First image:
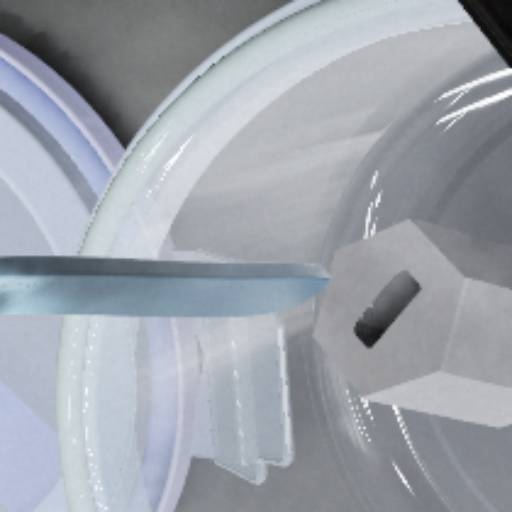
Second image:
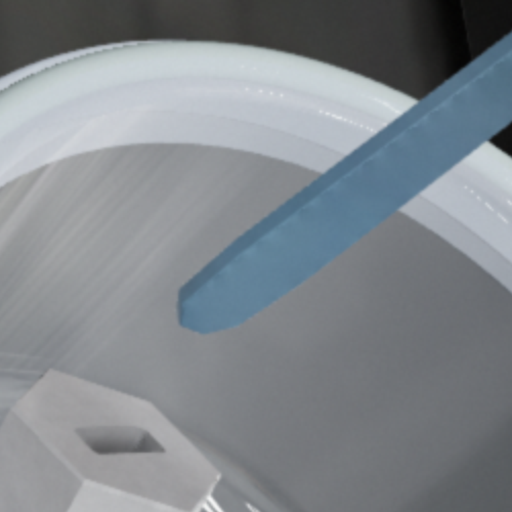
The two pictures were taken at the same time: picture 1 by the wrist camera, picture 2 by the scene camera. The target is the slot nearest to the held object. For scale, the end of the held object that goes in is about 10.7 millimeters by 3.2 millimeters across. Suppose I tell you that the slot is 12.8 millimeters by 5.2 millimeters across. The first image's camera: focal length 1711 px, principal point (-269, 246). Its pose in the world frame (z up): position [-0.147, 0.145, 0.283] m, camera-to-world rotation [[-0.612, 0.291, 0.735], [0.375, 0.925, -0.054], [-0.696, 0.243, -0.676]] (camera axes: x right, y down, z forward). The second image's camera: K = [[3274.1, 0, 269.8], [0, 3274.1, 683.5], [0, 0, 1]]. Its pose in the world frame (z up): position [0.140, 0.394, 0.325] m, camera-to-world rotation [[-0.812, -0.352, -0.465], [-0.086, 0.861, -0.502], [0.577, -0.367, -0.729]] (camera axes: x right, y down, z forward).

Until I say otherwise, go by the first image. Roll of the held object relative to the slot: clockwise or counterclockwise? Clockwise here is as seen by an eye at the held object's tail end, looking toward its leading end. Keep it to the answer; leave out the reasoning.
Clockwise

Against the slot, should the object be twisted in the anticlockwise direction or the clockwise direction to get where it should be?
anticlockwise

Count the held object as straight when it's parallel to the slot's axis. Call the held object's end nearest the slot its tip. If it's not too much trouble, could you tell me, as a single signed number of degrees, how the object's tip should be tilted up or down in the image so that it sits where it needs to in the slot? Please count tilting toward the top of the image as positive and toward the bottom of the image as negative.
-5°

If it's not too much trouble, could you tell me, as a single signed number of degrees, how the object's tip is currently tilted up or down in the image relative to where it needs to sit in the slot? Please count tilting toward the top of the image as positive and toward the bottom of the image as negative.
+5°

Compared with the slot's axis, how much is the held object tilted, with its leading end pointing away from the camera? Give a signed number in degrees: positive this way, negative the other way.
20

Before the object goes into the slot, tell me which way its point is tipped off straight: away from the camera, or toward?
Away

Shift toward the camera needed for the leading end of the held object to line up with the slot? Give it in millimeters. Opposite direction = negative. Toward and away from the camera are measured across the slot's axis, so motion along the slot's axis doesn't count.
-0.4

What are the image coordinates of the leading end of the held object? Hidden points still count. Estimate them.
(309, 288)

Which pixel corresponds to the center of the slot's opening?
(385, 308)

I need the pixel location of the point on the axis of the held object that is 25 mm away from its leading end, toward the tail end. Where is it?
(234, 286)

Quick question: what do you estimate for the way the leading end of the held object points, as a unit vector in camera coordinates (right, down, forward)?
[0.66, 0.03, 0.75]

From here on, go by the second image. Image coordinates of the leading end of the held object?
(188, 323)

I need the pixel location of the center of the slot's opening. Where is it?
(119, 439)

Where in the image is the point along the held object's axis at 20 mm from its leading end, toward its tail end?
(310, 224)

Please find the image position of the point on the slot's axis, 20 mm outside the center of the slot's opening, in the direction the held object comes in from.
(196, 302)

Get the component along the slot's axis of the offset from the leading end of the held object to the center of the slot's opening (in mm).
17.3

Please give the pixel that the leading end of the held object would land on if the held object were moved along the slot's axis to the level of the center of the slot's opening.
(121, 440)

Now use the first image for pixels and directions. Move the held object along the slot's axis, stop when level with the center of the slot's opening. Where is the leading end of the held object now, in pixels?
(387, 308)
